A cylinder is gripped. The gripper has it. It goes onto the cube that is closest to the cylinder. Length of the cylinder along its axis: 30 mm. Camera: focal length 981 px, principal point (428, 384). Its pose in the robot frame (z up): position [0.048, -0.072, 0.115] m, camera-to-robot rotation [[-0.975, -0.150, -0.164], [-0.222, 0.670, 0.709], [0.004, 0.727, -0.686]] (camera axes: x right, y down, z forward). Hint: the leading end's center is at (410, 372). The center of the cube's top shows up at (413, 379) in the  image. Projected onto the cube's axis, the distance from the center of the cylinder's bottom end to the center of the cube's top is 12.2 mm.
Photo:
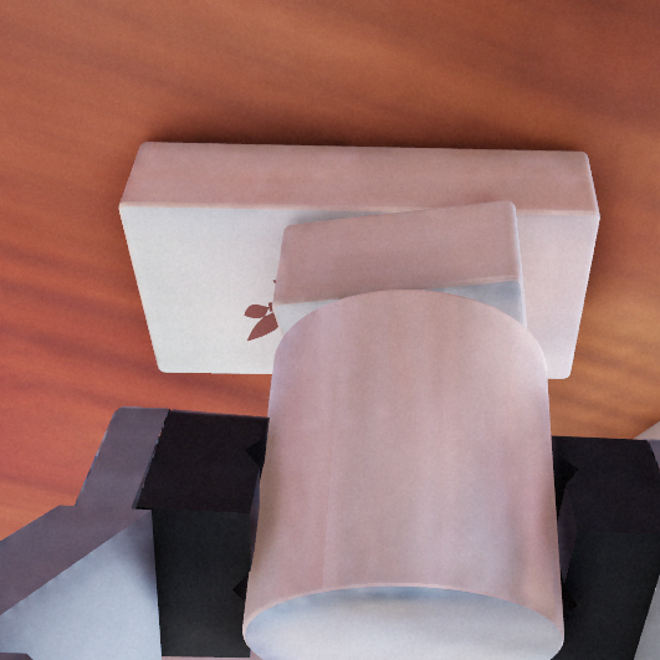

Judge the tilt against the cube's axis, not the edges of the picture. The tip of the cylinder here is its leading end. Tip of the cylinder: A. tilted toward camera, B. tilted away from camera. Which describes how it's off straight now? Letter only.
A
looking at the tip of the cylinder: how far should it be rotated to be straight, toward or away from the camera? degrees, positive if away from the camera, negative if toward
+10°
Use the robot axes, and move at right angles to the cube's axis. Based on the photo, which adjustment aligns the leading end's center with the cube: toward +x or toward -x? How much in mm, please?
-x, 3 mm
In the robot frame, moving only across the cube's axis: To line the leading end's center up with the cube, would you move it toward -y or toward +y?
+y
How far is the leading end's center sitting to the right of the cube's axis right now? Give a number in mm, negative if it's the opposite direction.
0
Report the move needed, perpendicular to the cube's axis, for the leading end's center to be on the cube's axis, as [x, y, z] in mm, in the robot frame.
[-3.2, 13.5, 0.0]
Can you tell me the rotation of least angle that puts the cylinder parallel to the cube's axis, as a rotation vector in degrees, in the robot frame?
[10, 2, 0]
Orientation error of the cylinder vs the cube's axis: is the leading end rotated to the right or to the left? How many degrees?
right, 1 degree
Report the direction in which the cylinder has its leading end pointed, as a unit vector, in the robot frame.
[0.03, -0.18, -0.98]
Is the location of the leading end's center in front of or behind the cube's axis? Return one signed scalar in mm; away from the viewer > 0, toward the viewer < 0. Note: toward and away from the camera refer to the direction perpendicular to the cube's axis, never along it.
-14
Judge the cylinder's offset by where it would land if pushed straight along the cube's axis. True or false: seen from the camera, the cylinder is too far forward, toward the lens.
True
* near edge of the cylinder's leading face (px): (410, 287)
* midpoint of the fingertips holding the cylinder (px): (404, 469)
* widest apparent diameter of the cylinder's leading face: 272 px
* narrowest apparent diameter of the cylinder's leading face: 151 px
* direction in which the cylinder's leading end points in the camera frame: [0.01, -0.84, 0.55]
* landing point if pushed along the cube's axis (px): (411, 296)
